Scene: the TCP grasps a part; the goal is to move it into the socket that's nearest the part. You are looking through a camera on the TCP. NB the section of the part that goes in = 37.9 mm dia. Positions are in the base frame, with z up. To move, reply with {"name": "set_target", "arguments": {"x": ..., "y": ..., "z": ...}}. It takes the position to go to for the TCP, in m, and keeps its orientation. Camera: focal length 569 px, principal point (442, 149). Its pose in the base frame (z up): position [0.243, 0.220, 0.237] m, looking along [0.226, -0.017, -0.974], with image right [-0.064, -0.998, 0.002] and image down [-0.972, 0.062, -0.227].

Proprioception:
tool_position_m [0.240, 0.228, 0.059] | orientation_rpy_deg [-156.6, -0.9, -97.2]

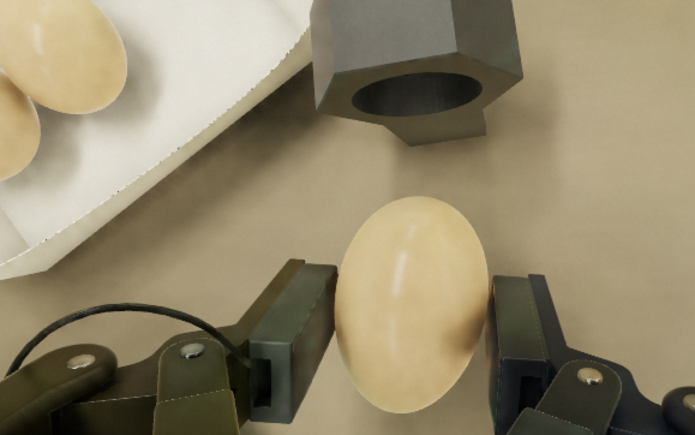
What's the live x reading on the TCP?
0.240
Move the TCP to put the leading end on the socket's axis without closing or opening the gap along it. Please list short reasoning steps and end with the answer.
Now at [0.240, 0.228, 0.059]
Move by [0.000, 0.000, -0.013]
x: 0.240 + 0.000 = 0.240
y: 0.228 + 0.000 = 0.228
z: 0.059 - 0.013 = 0.046
Answer: {"name": "set_target", "arguments": {"x": 0.240, "y": 0.228, "z": 0.046}}
